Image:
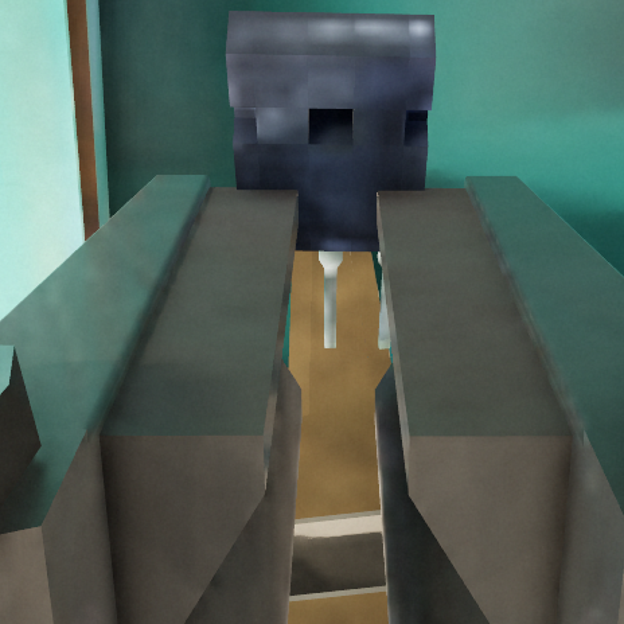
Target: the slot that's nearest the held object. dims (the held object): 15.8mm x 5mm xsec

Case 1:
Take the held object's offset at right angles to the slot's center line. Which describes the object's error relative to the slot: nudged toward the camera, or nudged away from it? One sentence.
It's nudged away from the camera.

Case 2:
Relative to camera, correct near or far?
Near

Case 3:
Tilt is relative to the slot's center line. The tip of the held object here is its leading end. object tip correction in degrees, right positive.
7

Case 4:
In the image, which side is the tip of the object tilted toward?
Left

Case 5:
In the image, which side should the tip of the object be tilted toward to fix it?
Right

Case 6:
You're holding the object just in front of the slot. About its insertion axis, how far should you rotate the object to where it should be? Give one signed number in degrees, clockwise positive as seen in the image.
-4°

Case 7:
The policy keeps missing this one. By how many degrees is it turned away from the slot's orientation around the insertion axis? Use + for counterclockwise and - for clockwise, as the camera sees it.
-4°

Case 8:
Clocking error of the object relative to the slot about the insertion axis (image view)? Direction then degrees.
CW 4 deg

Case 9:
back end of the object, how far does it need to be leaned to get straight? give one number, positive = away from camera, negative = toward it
+4°

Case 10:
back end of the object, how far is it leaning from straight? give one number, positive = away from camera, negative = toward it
-4°

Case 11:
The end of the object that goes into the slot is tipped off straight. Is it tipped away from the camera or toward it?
away
